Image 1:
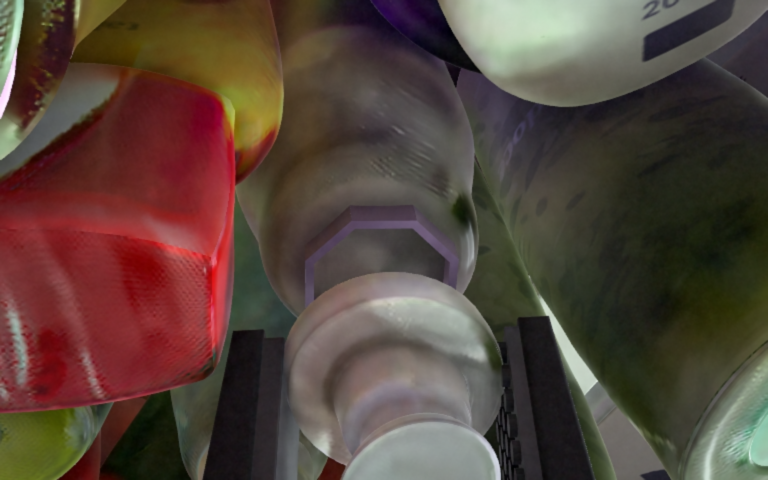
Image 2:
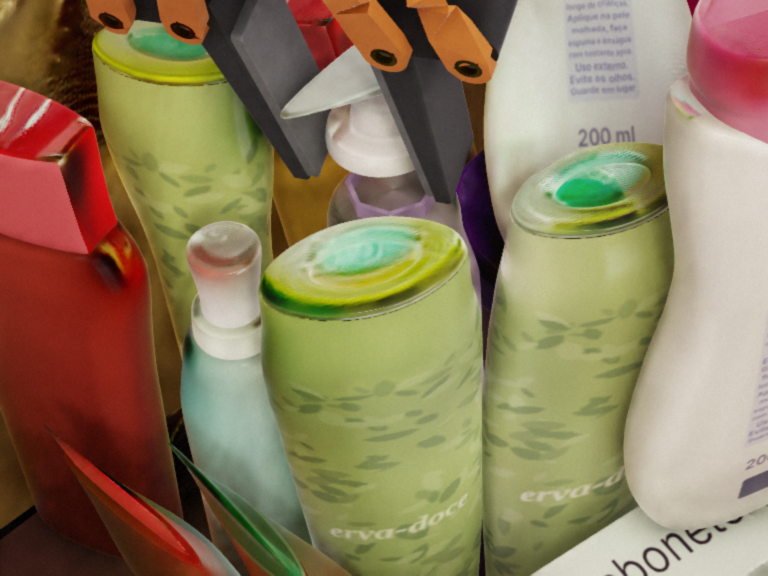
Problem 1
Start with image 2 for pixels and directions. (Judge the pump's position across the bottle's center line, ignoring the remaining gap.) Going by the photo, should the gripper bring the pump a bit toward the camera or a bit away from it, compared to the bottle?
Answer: A bit away from the camera, 1.3 mm.
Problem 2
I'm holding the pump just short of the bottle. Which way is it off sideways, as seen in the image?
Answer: Left.
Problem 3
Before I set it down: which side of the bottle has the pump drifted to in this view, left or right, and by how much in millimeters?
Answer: Left, 1.1 millimeters
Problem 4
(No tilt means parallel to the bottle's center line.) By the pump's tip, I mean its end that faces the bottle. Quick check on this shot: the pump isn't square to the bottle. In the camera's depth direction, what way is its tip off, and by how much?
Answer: Toward the camera, 2°
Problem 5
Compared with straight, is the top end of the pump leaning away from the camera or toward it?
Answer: Away
